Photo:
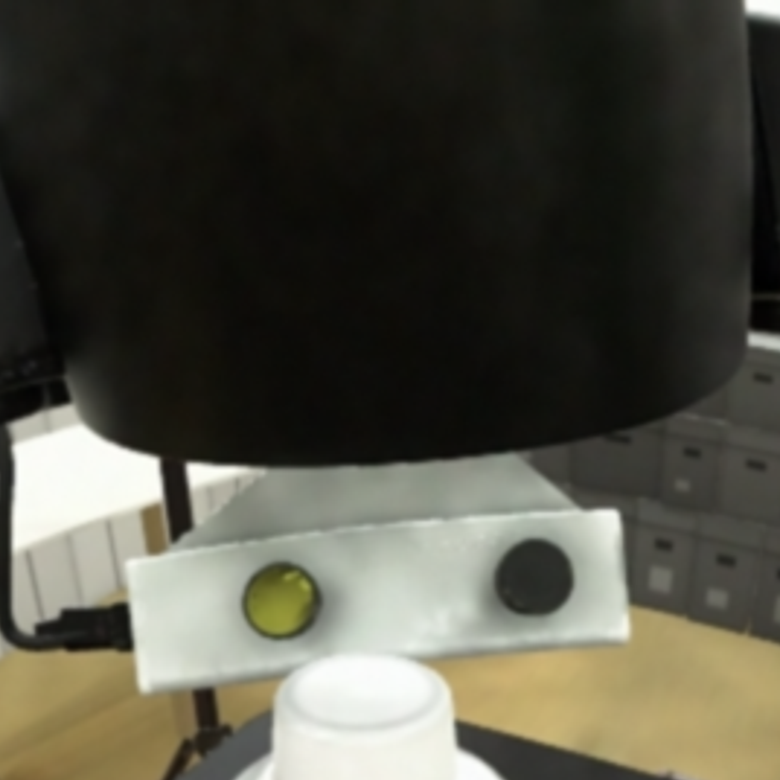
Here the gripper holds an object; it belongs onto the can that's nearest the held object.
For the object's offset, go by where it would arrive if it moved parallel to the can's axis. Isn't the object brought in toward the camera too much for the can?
No
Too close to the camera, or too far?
Too far.
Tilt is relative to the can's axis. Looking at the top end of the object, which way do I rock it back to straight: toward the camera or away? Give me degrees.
Away from the camera, 13°
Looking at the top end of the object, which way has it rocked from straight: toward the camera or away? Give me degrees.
Toward the camera, 13°
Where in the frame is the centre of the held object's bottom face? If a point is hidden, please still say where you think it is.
[403, 321]
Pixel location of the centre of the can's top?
[363, 688]
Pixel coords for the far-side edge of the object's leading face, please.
[387, 252]
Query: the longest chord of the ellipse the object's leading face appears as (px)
672 px
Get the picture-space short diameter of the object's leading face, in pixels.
214 px
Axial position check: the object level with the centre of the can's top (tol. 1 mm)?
No
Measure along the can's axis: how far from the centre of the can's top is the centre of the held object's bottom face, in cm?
3.31 cm
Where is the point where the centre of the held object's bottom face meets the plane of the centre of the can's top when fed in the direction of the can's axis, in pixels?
[412, 683]
